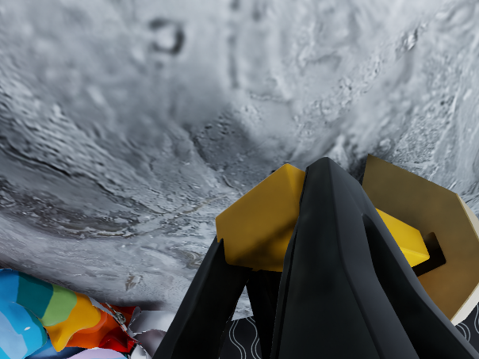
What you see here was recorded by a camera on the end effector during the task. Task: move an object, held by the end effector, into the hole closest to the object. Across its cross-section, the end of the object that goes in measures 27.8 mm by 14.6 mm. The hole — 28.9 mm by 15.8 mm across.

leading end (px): (398, 256)
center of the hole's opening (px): (412, 260)
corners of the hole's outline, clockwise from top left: (380, 258), (433, 230), (447, 262), (391, 288)
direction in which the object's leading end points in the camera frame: [0.63, 0.27, 0.73]
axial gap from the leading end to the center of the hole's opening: 1.5 mm
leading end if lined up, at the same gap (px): (411, 260)
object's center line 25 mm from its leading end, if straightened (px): (374, 252)
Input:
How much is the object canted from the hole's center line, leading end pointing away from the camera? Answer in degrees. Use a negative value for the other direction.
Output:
1
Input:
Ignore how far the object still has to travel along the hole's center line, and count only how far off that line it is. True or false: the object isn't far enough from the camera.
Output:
False
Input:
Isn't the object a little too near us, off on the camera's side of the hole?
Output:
No
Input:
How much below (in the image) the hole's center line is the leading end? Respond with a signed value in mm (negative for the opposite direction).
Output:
-0.6
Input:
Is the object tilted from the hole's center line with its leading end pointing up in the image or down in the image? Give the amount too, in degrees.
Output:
1° down
